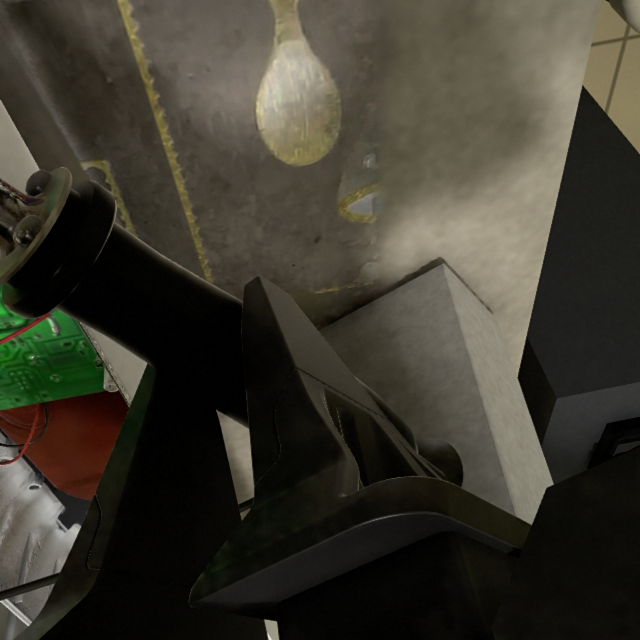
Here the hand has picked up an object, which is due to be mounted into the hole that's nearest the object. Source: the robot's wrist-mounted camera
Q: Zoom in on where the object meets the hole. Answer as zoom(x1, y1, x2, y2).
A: zoom(290, 310, 600, 620)
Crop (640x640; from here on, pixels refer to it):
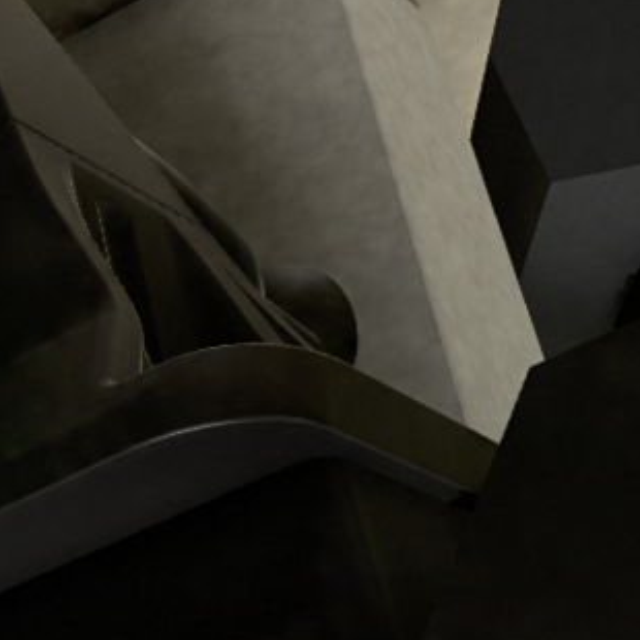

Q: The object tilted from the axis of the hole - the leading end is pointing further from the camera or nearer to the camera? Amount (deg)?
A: Nearer, 4 degrees

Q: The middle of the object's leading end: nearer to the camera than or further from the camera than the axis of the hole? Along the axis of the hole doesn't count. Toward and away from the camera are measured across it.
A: Nearer

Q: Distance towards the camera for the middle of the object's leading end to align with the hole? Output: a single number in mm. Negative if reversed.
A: -15.5
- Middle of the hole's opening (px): (279, 345)
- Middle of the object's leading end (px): (299, 356)
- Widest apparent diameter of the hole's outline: 172 px
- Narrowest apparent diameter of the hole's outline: 146 px
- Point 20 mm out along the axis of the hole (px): (212, 307)
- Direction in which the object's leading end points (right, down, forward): [0.64, 0.48, 0.60]
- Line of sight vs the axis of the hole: 33 degrees
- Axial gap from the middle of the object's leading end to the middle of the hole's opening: 17.8 mm
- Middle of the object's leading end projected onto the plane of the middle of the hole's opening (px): (357, 389)
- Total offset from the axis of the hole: 15.5 mm
